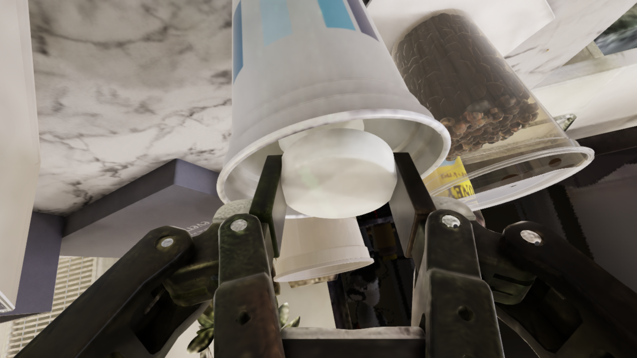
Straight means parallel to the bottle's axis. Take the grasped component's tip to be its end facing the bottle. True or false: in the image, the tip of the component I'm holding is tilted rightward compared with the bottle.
True
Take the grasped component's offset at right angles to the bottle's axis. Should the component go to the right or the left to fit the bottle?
It should go to the left.
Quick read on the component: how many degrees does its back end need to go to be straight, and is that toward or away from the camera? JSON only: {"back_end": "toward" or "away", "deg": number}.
{"back_end": "away", "deg": 13}
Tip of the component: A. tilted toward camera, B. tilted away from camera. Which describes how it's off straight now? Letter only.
B
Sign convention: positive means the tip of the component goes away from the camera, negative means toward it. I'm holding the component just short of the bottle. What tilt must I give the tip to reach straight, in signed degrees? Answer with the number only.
-13
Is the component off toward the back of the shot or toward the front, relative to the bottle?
Toward the front
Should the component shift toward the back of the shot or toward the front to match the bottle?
Toward the back
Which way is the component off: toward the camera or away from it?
Toward the camera, 8.1 mm.
